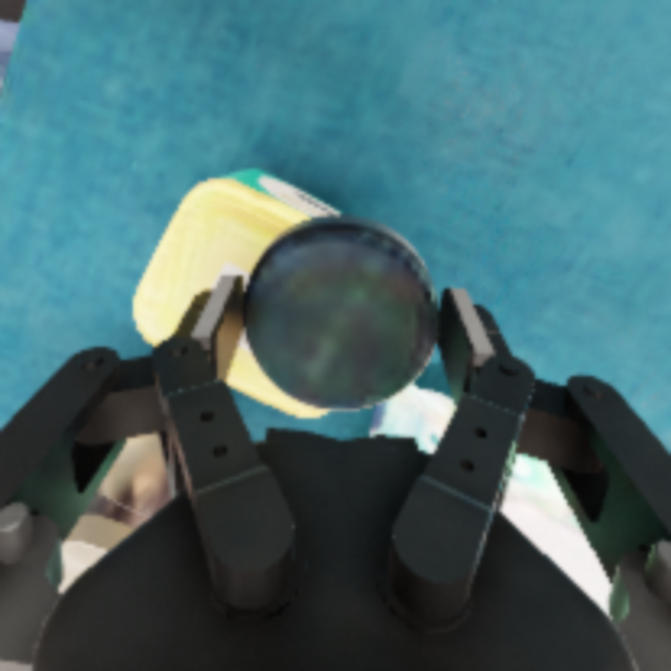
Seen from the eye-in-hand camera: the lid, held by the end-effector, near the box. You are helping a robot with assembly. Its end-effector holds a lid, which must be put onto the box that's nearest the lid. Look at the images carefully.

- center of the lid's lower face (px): (339, 306)
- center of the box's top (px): (263, 316)
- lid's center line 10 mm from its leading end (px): (339, 319)
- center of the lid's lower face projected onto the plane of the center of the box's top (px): (339, 303)
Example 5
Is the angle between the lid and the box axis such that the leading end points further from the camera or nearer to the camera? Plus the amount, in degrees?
further, 1.1 degrees
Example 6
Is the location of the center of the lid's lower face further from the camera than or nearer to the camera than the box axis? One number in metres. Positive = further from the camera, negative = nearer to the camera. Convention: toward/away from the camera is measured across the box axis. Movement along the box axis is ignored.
-0.0107
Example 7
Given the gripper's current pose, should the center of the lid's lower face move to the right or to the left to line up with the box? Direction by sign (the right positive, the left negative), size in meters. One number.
-0.0259
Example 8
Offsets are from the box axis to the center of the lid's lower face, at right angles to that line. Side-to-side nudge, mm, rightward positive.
-25.9 mm
